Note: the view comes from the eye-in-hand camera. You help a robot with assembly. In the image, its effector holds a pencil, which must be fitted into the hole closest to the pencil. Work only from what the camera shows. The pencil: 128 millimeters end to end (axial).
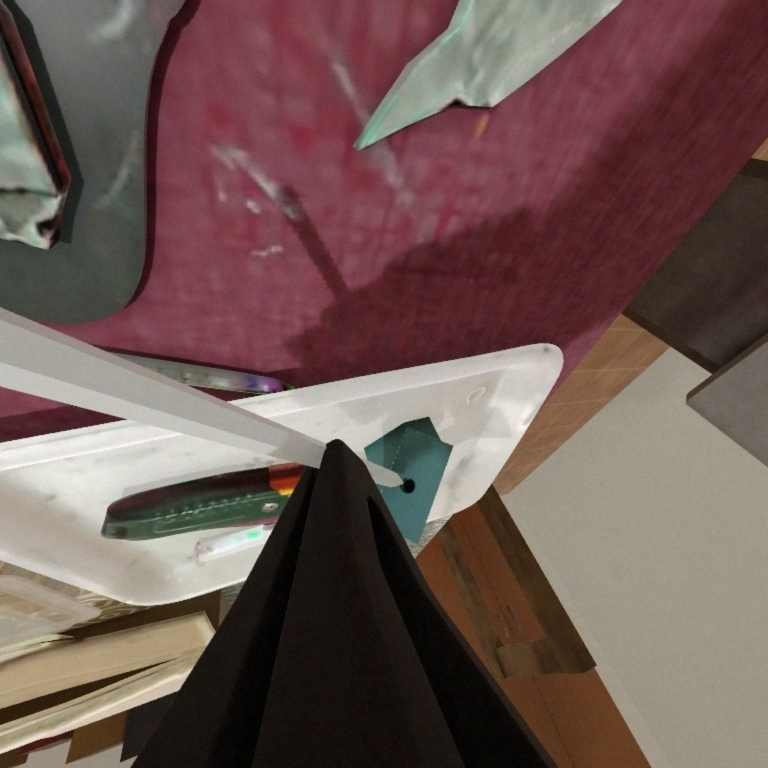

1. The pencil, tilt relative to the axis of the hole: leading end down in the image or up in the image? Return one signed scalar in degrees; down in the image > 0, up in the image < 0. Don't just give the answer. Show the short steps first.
Leading end at [402, 482]
50 mm back along its center line: [355, 466]
If it were straight, that would be at [386, 477]
The difference has a component of 11.2 px up in the image
At about 3.56 px/mm, that's 11.2 / 3.56 = 3.1 mm
Its tail end leans asin(3.1 / 50) = 4° that way, so its leading end points down in the image
Answer: 4

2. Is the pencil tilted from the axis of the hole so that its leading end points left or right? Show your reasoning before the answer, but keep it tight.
Leading end at [402, 482]
50 mm back along its center line: [355, 466]
If it were straight, that would be at [386, 477]
The difference has a component of 31.8 px left
At about 3.35 px/mm, that's 31.8 / 3.35 = 9.5 mm
Its tail end leans asin(9.5 / 50) = 11° that way, so its leading end points right
Answer: Right

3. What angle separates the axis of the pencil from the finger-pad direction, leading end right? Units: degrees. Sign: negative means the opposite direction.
0

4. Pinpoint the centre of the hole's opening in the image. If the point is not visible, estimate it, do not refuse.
[407, 485]

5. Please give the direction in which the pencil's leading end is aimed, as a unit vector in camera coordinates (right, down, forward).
[0.33, 0.38, 0.86]

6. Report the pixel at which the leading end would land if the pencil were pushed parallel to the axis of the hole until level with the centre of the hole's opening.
[402, 482]

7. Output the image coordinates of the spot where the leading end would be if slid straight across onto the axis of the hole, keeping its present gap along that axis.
[406, 485]
